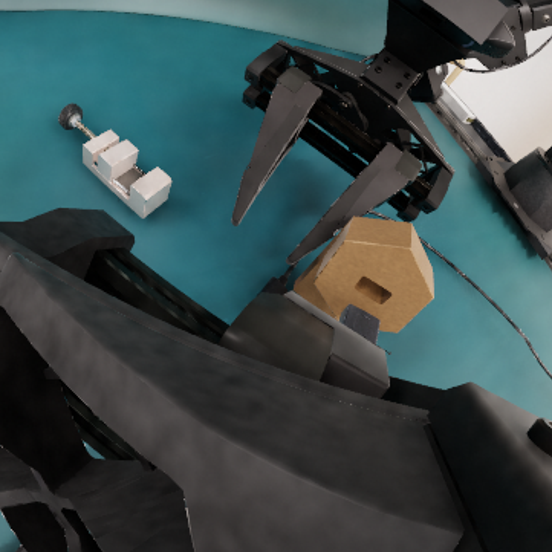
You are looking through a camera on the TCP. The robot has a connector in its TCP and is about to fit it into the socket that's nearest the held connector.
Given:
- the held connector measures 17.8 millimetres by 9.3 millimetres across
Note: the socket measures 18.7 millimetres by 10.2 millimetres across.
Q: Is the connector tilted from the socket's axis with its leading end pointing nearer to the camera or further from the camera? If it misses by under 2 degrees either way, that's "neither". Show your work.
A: If it were straight, the connector would be seen about 41° from end-on
It's seen about 47° from end-on
Its tail end leans 47 - 41 = 6° further from the camera, so its leading end points nearer to the camera
=> Nearer
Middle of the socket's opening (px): [373, 290]
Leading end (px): [361, 316]
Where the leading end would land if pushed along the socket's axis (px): [366, 289]
